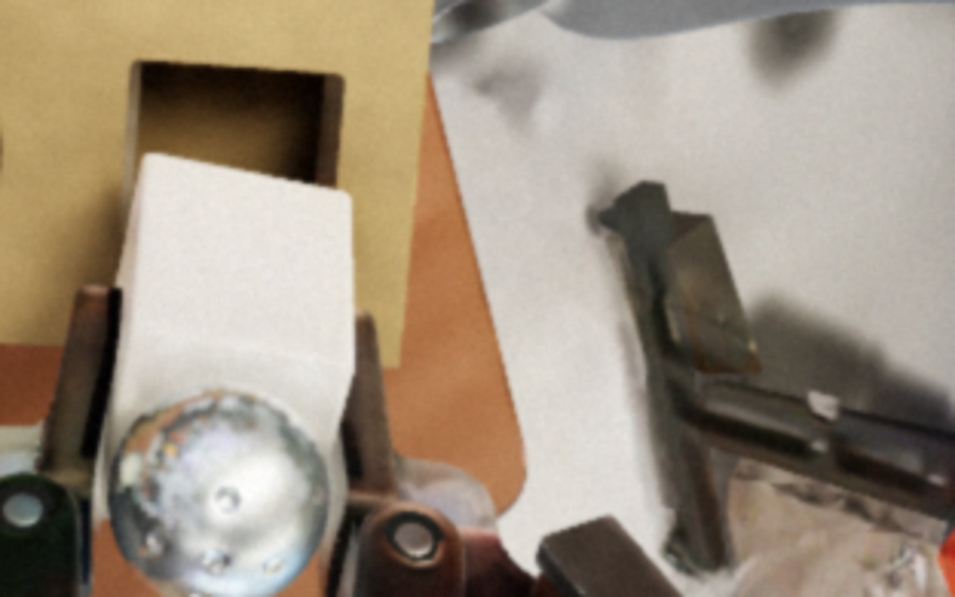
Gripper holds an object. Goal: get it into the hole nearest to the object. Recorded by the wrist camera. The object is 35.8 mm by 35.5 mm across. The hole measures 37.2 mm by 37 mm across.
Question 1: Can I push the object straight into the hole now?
Not yet. Tilt the object's rear end 10 degrees up in the image, pivoting on its leading end. Turn it 8 degrees counterclockwise, as seen from its rear end. Move the object 0.8 mm right and 15.5 mm up in the image. Then slide it straight in.

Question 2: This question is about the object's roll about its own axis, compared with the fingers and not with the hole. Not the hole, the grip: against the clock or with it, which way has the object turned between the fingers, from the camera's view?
with

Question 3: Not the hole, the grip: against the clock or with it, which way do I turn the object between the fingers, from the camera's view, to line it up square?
against
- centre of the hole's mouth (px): [230, 173]
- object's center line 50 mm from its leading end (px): [221, 417]
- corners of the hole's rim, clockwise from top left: [130, 57], [346, 74], [327, 286], [115, 271]
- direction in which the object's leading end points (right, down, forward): [-0.02, -0.28, 0.96]
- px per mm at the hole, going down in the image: 5.7
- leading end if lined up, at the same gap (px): [230, 176]
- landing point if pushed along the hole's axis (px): [225, 261]
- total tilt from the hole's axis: 10 degrees
